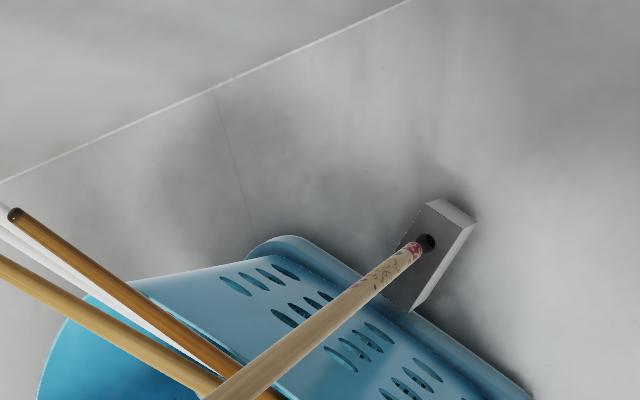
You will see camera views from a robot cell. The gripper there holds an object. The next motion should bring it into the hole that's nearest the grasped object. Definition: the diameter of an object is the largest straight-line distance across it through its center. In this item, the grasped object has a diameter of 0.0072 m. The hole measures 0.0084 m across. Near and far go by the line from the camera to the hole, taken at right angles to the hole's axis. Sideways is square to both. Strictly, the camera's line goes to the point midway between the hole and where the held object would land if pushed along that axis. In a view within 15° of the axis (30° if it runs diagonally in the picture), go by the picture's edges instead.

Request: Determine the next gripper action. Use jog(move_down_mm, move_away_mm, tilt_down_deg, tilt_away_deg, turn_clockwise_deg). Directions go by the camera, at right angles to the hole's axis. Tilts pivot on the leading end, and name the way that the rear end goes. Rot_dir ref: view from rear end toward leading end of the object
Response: jog(-0.4, -1.7, -4, 0, 0)
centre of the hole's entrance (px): [425, 243]
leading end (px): [414, 249]
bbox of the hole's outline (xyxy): [415, 233, 435, 253]
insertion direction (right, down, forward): [0.41, -0.08, 0.91]
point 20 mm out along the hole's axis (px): [411, 250]
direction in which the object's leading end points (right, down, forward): [0.38, -0.14, 0.92]
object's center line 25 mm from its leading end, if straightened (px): [395, 259]
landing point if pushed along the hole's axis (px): [422, 245]
